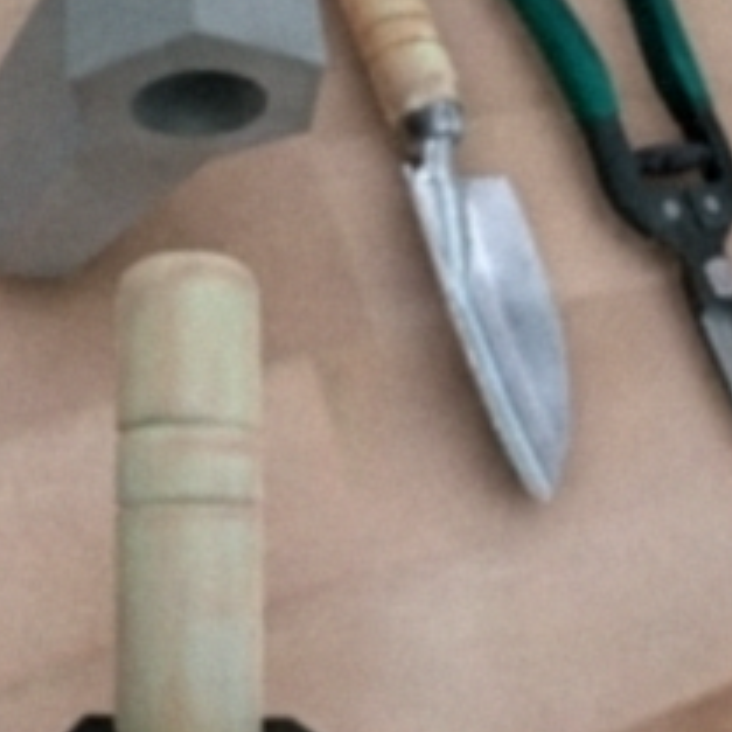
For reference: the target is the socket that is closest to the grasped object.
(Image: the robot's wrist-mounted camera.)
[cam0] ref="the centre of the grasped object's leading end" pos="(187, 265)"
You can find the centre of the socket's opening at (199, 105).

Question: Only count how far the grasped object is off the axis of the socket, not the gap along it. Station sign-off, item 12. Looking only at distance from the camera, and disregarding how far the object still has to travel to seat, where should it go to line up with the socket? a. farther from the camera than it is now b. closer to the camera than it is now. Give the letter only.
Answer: a
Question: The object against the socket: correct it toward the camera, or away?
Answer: away
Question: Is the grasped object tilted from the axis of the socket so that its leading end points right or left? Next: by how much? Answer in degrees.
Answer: 3° right
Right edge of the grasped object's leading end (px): (250, 265)
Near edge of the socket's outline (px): (197, 70)
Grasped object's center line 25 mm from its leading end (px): (187, 471)
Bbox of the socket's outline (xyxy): [128, 69, 268, 137]
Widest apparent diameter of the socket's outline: 141 px
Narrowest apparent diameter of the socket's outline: 67 px
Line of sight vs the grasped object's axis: 70°
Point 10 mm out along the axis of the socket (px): (204, 172)
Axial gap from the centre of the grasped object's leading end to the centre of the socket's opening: 23.5 mm
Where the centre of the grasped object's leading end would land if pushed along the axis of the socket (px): (175, 98)
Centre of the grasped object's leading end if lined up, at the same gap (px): (211, 270)
